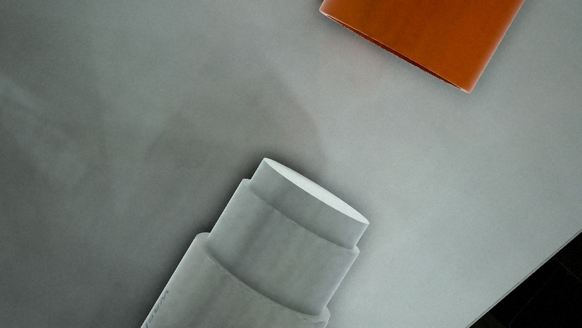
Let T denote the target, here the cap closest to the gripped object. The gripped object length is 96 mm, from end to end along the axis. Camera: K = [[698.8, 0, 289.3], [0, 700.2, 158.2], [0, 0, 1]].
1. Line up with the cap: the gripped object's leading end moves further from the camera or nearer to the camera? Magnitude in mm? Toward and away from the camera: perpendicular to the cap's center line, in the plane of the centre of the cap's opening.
Hard to tell from this view: somewhere between 13.0 mm nearer and 14.0 mm further. I'd look again from closer, or from another side.
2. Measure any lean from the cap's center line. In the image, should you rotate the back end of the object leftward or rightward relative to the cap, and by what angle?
Rightward, 2°
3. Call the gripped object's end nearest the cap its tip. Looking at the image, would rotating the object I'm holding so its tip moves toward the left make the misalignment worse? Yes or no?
No
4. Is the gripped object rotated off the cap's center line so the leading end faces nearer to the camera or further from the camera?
Further
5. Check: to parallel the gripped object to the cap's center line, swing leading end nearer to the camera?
Yes
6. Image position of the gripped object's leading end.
(316, 190)
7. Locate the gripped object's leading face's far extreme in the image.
(319, 185)
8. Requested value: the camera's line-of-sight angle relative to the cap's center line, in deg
89°
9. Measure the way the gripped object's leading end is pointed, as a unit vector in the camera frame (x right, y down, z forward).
[0.52, -0.85, -0.08]
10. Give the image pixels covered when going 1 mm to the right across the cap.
6.3
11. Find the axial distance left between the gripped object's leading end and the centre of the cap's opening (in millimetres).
26.3 mm
